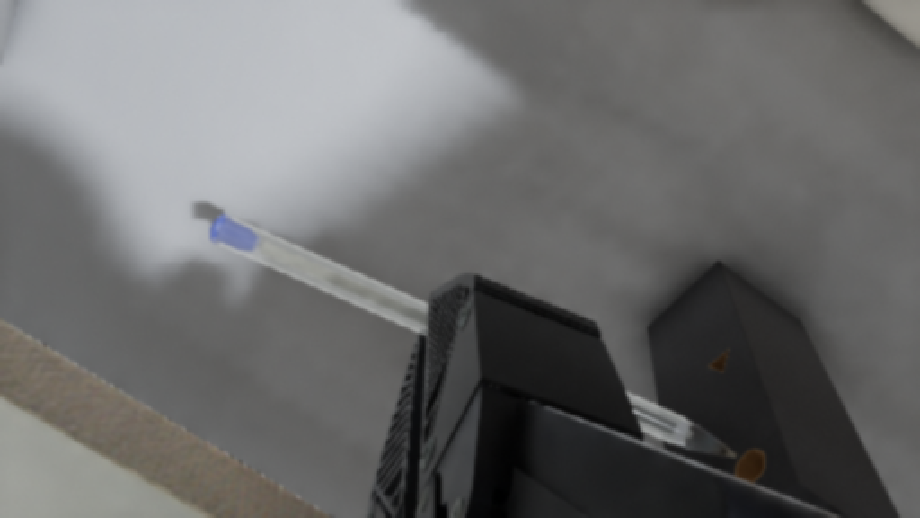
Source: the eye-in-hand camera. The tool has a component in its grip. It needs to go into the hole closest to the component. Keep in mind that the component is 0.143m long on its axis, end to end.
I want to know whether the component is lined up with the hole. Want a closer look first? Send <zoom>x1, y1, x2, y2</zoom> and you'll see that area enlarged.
<zoom>620, 338, 800, 518</zoom>
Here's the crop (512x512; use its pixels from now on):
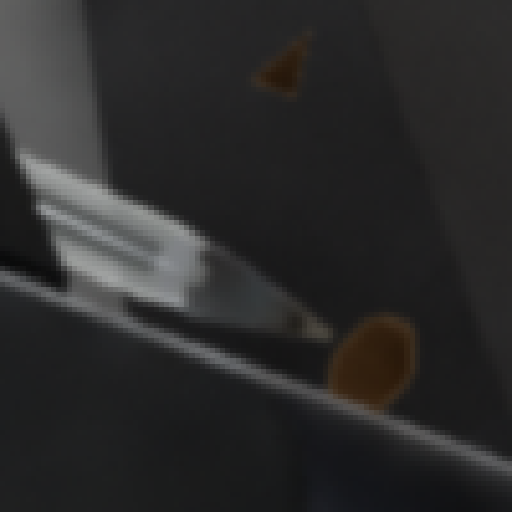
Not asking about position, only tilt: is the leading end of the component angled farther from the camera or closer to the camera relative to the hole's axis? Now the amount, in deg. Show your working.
If it were straight, the component would be seen about 55° from end-on
It's seen about 62° from end-on
Its tail end leans 62 - 55 = 7° farther from the camera, so its leading end points closer to the camera
=> 7° closer
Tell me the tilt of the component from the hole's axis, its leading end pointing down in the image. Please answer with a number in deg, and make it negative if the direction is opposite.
-10
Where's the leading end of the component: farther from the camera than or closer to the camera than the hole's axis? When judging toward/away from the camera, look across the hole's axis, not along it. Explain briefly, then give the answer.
Leading end at (328, 335), hole at (371, 366)
Gap along the axis ≈ 2.2 mm
Pushed straight in, it lands at (346, 347)
Its miss has a component of 31.3 px farther from the camera
Scale that way ≈ 7.45 px/mm
Offset = 31.3 / 7.45 = 4.2 mm
=> Farther
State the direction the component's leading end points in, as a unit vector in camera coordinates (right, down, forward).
[0.91, 0.41, 0.03]
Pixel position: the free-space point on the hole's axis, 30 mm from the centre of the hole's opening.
(106, 186)
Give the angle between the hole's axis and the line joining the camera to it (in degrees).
54
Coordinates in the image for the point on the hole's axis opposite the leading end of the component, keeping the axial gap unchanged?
(352, 354)
